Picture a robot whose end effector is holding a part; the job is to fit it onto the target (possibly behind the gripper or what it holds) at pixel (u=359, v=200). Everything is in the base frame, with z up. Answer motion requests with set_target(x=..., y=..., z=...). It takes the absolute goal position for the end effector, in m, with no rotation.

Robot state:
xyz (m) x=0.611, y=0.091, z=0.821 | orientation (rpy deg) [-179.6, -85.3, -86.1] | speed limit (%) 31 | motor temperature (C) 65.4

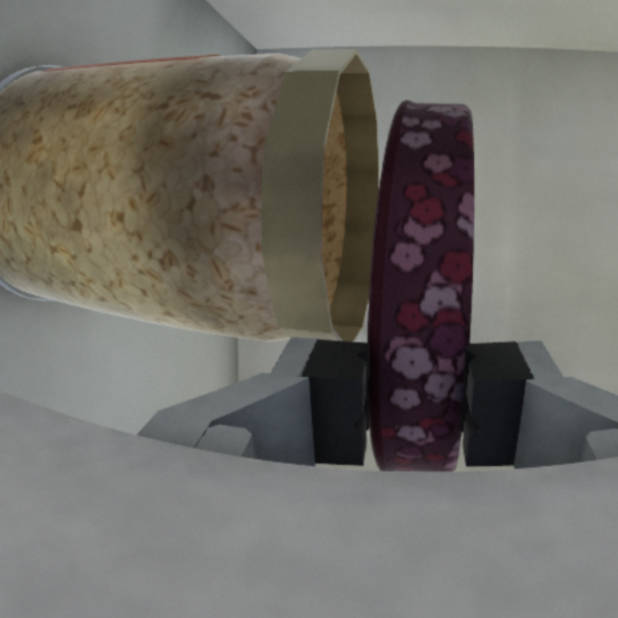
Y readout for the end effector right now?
0.091
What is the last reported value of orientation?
[-179.6, -85.3, -86.1]
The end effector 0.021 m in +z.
set_target(x=0.611, y=0.091, z=0.842)
